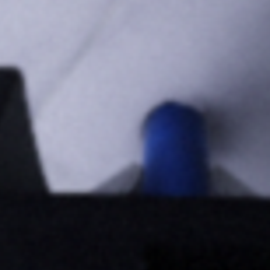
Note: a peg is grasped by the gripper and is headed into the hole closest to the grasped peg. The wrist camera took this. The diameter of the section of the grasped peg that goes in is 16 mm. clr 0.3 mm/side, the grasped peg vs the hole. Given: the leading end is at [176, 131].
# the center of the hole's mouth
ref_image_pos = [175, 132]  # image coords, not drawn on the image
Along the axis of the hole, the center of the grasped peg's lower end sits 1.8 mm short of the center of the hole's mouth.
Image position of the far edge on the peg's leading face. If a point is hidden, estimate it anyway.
[175, 160]
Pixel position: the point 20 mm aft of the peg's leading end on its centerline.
[175, 184]
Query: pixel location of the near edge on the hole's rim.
[176, 101]
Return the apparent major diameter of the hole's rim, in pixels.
65 px
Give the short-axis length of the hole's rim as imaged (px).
60 px
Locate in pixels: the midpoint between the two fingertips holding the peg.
[172, 181]
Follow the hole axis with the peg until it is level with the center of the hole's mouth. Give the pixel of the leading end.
[176, 126]
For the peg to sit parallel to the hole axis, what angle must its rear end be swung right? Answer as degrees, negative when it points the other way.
0
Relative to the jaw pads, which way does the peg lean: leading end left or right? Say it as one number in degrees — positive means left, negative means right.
0
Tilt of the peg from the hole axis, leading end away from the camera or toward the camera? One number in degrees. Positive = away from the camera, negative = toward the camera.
0
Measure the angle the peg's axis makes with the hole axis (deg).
0°
